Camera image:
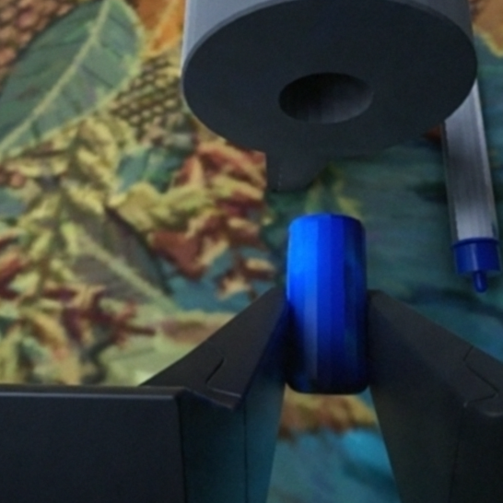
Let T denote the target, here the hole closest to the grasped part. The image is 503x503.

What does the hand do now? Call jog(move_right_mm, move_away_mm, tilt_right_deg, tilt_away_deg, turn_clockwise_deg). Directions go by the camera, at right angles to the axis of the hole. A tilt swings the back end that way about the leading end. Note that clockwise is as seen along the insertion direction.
jog(0.4, -7.6, 1, 2, 0)

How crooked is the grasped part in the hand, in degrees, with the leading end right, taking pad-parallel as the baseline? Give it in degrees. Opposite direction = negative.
0
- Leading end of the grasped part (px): (326, 225)
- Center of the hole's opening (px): (325, 100)
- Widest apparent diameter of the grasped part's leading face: 76 px
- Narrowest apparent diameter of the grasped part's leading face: 24 px
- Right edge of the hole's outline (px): (372, 98)
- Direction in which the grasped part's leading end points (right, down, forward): [0.03, -0.94, 0.33]
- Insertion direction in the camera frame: [0.00, -0.95, 0.30]
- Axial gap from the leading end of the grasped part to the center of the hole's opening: 28 mm
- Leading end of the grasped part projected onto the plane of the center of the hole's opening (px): (323, 116)
